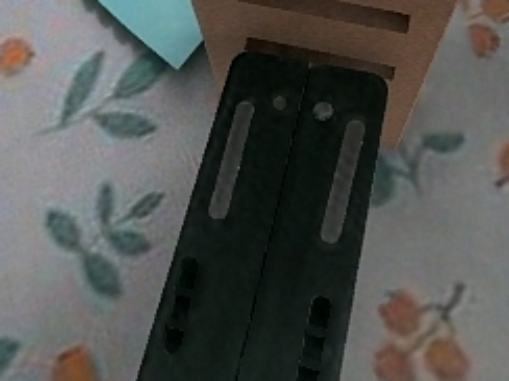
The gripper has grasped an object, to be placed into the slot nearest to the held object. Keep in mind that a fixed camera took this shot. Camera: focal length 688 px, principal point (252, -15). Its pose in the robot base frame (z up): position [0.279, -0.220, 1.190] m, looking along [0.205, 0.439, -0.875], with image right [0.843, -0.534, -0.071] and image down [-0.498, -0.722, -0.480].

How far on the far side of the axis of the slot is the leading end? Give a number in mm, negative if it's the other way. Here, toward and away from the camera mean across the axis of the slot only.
-2.4

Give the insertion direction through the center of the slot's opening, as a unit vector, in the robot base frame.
[0.73, 0.69, 0.00]

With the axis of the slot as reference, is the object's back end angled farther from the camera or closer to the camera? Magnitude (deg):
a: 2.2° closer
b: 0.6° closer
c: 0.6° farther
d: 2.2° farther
a

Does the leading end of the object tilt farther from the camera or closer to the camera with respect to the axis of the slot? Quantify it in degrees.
Farther, 2.2°

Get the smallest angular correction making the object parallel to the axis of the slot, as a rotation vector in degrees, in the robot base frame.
[2, -2, 0]

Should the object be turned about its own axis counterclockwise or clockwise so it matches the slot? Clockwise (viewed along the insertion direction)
Clockwise

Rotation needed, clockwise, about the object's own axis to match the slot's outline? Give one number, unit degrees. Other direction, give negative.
4.0
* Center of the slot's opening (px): (316, 57)
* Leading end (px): (311, 69)
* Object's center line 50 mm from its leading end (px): (282, 194)
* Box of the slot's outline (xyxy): [240, 34, 396, 80]
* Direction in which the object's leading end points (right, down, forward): [0.25, -0.84, 0.48]
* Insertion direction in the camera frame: [0.25, -0.86, 0.45]
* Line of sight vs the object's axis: 66.5°
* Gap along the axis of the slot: 6.0 mm
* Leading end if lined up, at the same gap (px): (313, 71)
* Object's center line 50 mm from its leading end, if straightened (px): (282, 196)
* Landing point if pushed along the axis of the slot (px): (315, 55)
